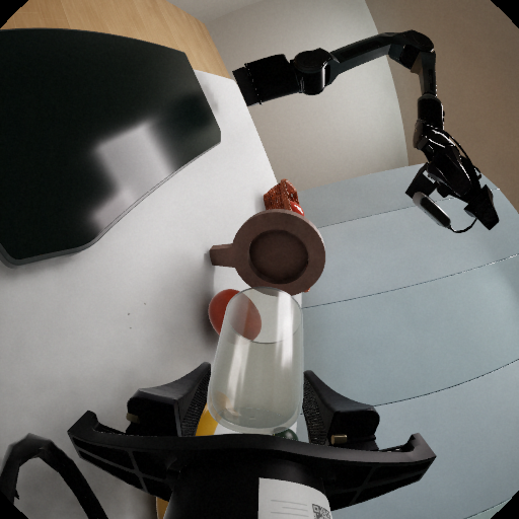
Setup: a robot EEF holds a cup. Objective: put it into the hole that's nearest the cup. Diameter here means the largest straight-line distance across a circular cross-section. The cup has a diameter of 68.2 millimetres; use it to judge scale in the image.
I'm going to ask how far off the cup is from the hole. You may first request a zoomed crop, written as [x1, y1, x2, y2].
[100, 170, 380, 450]
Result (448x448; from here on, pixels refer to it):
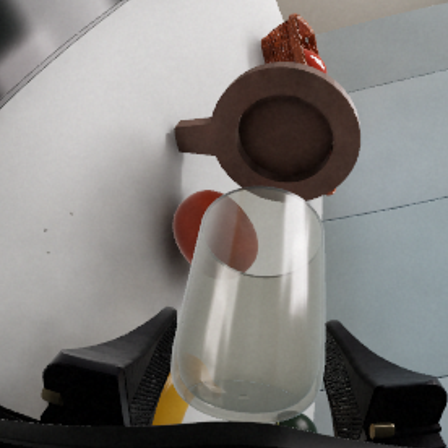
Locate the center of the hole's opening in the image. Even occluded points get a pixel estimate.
[283, 141]
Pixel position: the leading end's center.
[262, 235]
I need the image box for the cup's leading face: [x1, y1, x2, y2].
[201, 185, 324, 277]
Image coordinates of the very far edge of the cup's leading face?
[251, 275]
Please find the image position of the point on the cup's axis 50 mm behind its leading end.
[254, 307]
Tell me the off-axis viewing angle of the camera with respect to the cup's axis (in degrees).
42°
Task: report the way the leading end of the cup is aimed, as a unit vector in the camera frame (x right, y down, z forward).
[0.08, -0.47, 0.88]
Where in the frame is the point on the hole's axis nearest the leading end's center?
[263, 214]
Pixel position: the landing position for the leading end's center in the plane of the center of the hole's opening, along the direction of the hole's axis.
[282, 159]
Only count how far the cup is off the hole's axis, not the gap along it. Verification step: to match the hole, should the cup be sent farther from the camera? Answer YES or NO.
NO
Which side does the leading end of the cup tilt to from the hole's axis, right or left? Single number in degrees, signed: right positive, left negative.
-6
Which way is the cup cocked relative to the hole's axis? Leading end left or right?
Left
